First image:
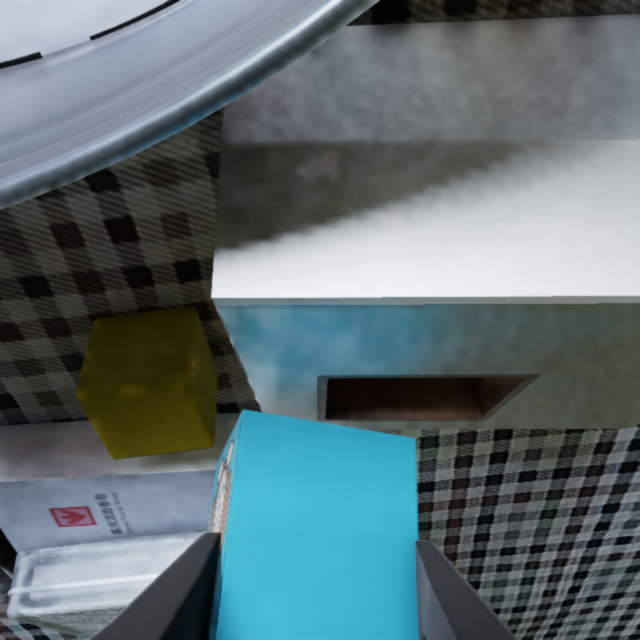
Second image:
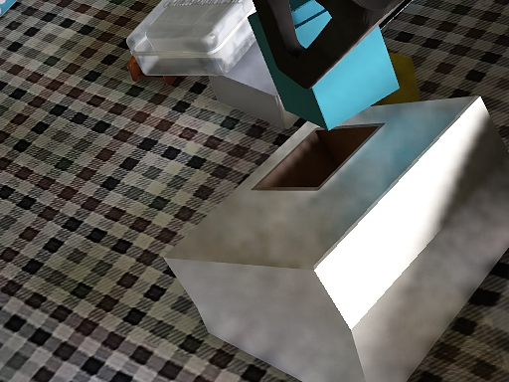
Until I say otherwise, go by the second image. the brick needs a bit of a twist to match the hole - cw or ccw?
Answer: ccw

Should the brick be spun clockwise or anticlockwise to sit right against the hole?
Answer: anticlockwise

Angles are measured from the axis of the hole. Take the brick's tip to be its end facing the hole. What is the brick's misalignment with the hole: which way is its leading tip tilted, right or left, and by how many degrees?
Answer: Left, 9 degrees

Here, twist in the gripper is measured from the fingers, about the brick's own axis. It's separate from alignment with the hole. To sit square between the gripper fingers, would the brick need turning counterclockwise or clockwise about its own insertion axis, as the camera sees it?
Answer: Counterclockwise

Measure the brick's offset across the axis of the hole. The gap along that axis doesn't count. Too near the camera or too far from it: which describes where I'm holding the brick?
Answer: Too far from it.

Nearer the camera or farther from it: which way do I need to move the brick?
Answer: Nearer the camera.

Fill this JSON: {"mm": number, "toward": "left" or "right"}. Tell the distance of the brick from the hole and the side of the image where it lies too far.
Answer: {"mm": 17.7, "toward": "right"}

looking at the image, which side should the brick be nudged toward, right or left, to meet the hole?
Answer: left

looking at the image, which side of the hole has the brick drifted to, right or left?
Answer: right

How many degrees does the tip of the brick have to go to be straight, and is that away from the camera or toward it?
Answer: 6°, toward the camera

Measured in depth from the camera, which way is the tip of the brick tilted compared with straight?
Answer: Away from the camera

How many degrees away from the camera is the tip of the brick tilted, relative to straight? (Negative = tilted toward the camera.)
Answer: 6°
